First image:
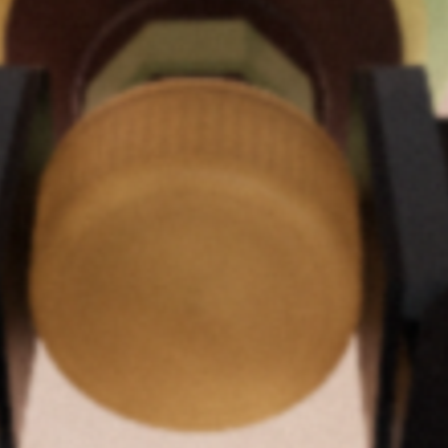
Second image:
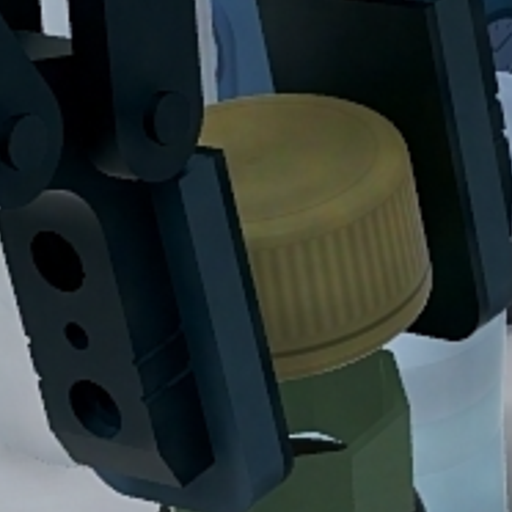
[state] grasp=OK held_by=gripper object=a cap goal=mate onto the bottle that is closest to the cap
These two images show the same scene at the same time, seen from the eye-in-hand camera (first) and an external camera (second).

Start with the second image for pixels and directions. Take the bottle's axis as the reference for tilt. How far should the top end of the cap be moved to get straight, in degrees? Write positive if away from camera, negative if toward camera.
-4°

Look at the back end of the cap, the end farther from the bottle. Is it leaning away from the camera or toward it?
Away

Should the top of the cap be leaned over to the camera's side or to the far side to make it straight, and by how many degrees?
To the camera's side, 4 degrees.

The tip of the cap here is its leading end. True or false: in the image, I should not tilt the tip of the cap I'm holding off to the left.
False

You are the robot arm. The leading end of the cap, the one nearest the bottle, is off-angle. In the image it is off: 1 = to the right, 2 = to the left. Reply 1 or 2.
1

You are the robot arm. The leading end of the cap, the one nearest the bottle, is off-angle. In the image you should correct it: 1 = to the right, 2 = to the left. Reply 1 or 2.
2
